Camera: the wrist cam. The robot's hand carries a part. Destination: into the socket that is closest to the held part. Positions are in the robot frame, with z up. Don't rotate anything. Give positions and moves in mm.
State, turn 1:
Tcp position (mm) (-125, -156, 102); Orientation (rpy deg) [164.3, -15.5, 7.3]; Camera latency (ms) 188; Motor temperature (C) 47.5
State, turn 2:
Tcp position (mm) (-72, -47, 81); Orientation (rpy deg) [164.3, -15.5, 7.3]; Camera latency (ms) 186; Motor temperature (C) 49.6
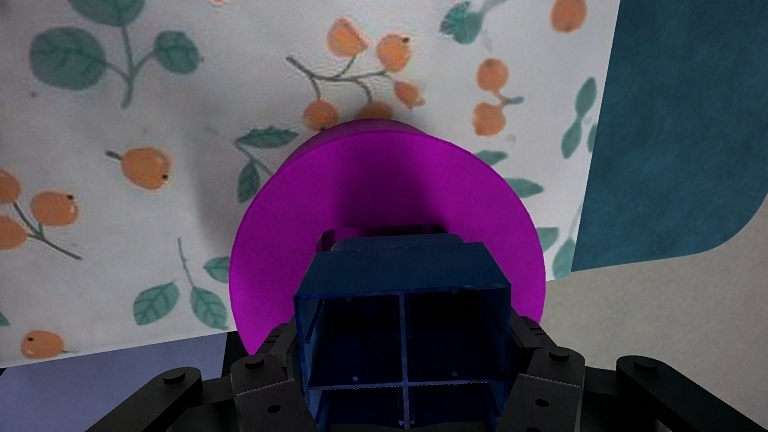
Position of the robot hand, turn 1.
(-125, -156, 102)
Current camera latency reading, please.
186 ms
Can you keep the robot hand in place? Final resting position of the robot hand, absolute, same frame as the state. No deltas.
(-72, -47, 81)
